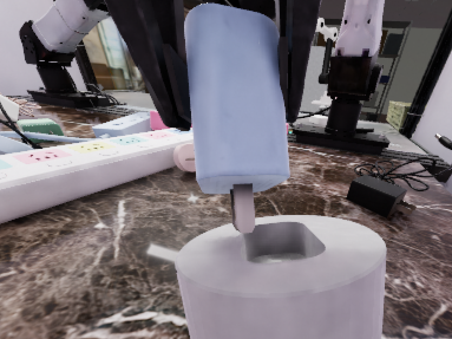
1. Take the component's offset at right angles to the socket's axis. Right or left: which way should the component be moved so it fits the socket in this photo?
right

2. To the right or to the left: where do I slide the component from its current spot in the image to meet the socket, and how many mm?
To the right, 12.8 mm

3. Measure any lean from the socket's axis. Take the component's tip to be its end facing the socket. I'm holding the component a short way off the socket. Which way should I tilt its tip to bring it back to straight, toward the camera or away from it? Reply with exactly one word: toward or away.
away

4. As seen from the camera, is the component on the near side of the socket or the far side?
near

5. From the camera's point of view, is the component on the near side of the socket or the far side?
The near side.
